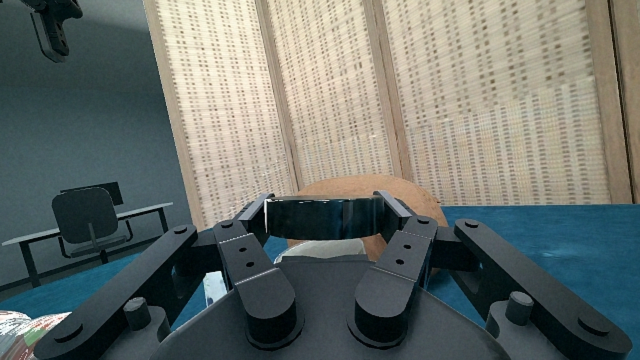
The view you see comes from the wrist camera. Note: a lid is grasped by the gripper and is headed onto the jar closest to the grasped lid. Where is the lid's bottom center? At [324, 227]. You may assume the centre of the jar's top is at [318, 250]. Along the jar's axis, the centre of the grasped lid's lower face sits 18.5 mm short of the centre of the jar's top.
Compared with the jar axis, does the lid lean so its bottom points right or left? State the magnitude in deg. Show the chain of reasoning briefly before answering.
Bottom at [324, 227]
10 mm back along its center line: [324, 209]
If it were straight, that would be at [320, 210]
The difference has a component of 3.5 px right
At about 1.8 px/mm, that's 3.5 / 1.8 = 1.9 mm
Its rear end leans asin(1.9 / 10) = 11° that way, so its bottom points left
So: 11° left

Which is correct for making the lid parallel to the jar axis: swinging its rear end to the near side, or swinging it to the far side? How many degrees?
5° to the near side

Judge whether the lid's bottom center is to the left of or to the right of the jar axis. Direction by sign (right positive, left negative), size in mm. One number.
+6.3

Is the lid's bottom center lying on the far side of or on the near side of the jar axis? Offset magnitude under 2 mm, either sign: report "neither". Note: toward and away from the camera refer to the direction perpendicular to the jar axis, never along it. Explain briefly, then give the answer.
Bottom at [324, 227], jar at [318, 250]
Gap along the axis ≈ 18.5 mm
Pushed straight on, it lands at [331, 259]
Its miss has a component of 11.8 px to the near side
Scale that way ≈ 0.63 px/mm
Offset = 11.8 / 0.63 = 18.7 mm
So: near side

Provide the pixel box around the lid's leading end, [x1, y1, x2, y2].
[265, 219, 384, 240]

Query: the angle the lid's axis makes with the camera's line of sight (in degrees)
80

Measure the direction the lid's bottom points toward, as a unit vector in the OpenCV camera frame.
[0.02, 1.00, -0.03]

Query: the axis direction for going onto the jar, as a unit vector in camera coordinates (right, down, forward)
[0.21, 0.98, 0.07]
